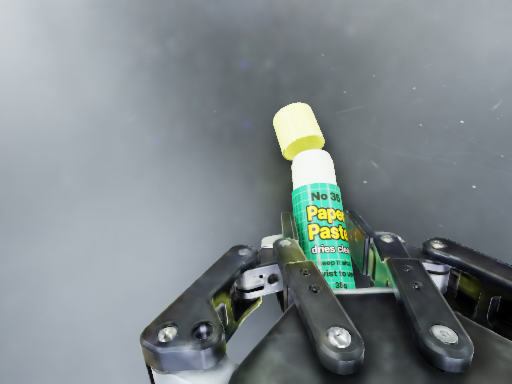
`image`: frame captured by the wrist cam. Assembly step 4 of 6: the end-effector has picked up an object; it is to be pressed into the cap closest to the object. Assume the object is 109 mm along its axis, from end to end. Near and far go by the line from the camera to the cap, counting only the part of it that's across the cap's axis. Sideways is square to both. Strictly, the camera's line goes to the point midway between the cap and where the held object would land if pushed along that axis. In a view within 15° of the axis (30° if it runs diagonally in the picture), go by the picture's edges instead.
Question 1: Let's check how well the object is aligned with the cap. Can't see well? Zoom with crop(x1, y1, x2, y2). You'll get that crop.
crop(200, 60, 450, 310)
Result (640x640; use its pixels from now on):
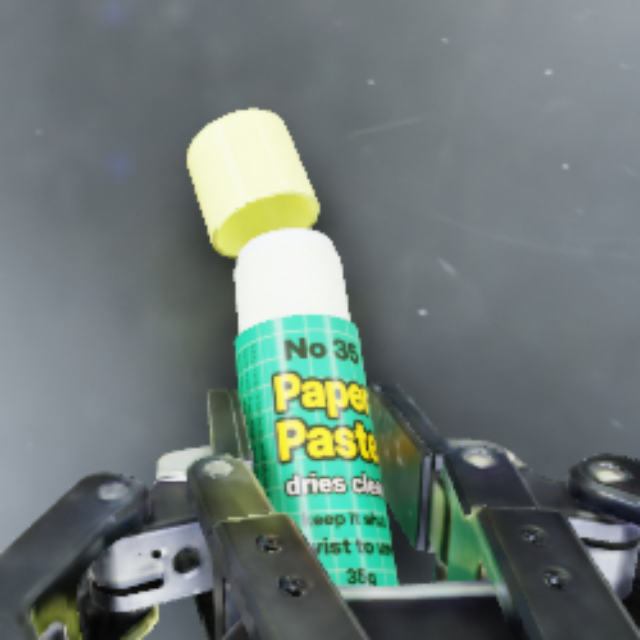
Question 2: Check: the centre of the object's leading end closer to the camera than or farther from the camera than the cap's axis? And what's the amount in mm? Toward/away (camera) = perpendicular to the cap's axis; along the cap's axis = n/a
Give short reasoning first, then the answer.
Leading end at (284, 252), cap at (265, 226)
Gap along the axis ≈ 12.0 mm
Pushed straight in, it lands at (271, 216)
Its miss has a component of 7.8 px closer to the camera
Scale that way ≈ 1.92 px/mm
Offset = 7.8 / 1.92 = 4.1 mm
So: 4.1 mm closer
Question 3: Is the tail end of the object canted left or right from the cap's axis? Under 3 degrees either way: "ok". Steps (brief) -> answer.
Leading end at (284, 252)
50 mm back along its center line: (307, 439)
If it were straight, that would be at (351, 431)
The difference has a component of 44.4 px left
At about 4.4 px/mm, that's 44.4 / 4.4 = 10.1 mm
Its tail end leans asin(10.1 / 50) = 12° that way, so its leading end points right
So: left
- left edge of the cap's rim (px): (218, 245)
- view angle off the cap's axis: 59 degrees
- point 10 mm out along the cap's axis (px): (276, 256)
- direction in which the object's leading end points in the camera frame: [-0.02, -0.92, 0.39]
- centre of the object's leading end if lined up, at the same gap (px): (278, 262)
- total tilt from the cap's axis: 12 degrees
